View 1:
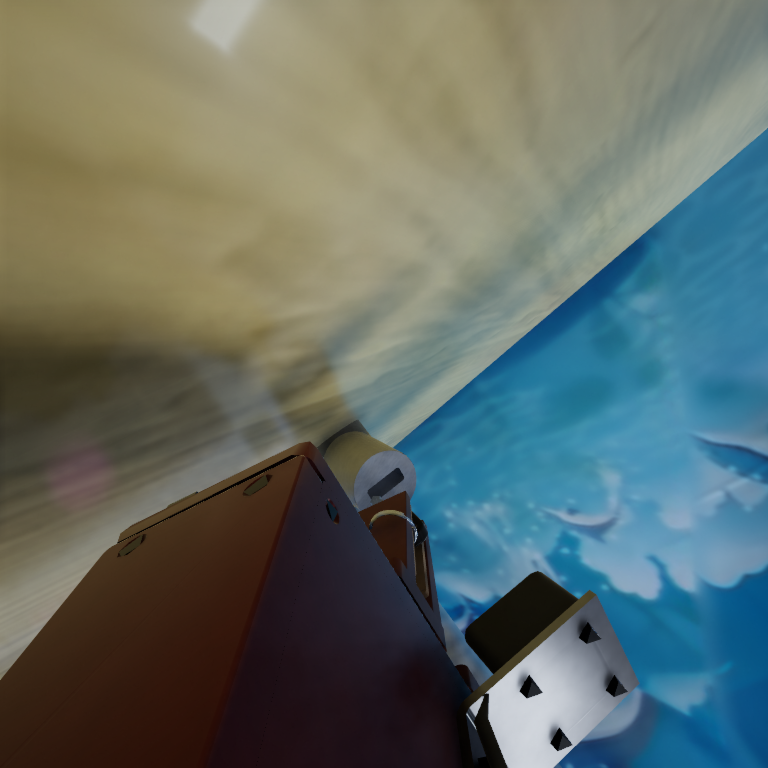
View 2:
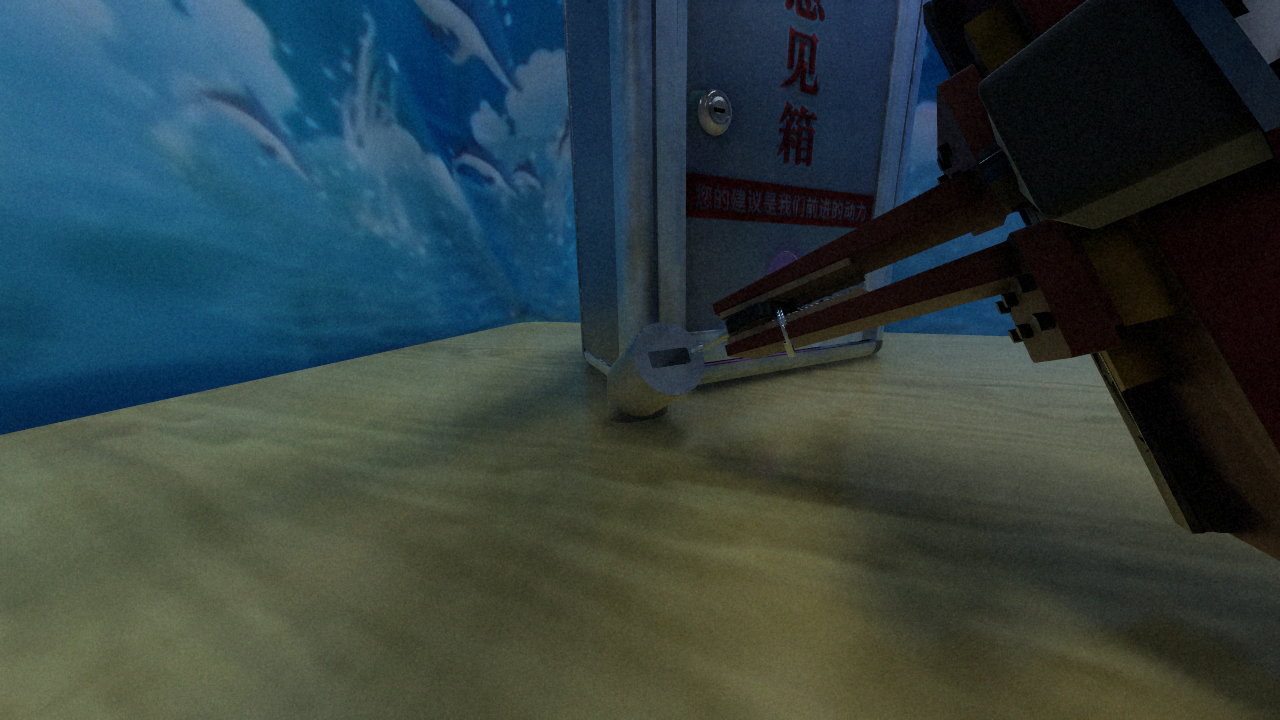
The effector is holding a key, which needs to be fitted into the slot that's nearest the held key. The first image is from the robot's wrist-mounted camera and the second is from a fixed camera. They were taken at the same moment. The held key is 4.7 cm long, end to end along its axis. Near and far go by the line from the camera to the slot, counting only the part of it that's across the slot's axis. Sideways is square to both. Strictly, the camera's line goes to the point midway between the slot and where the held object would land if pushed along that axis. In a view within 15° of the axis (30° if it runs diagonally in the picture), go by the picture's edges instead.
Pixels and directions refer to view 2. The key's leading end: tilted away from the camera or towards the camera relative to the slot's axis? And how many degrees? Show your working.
If it were straight, the key would be seen about 35° from end-on
It's seen about 45° from end-on
Its rear end leans 45 - 35 = 10° away from the camera, so its leading end points towards the camera
Final answer: Towards, 10°
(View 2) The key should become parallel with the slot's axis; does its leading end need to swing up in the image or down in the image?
Down
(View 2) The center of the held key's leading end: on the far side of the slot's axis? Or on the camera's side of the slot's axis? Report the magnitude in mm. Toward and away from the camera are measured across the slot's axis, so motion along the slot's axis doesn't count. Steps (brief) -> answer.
View 2: leading end at [690, 353], slot at [670, 357]
View 1: leading end at [373, 497], slot at [386, 484]
Let g be the gap along the axis, d the offset away from view 2's camera, and s the offset downward in view 2
s ≈ 3.9 mm
In view 2 it looks 7.1 mm out along the axis: 0.54 g + 0.84 d - 0.02 s = 7.1
In view 1 it looks 7.2 mm across the axis (down is positive): 1.0 d + 0.08 s = 7.2
Solving: g = 2.6 mm, d = 6.9 mm
Final answer: Far side, 6.9 mm
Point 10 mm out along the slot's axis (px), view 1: [397, 492]
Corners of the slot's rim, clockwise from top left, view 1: [366, 491], [398, 466], [405, 478], [373, 503]
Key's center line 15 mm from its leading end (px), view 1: [382, 512]
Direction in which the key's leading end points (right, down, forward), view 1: [-0.25, -0.19, 0.95]
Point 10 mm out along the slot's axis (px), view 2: [681, 347]
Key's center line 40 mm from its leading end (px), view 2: [774, 312]
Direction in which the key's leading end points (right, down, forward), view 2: [-0.53, 0.30, 0.79]
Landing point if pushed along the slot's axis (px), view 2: [687, 356]
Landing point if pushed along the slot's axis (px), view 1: [371, 495]
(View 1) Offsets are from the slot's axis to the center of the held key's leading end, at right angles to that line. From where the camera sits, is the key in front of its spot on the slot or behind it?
in front
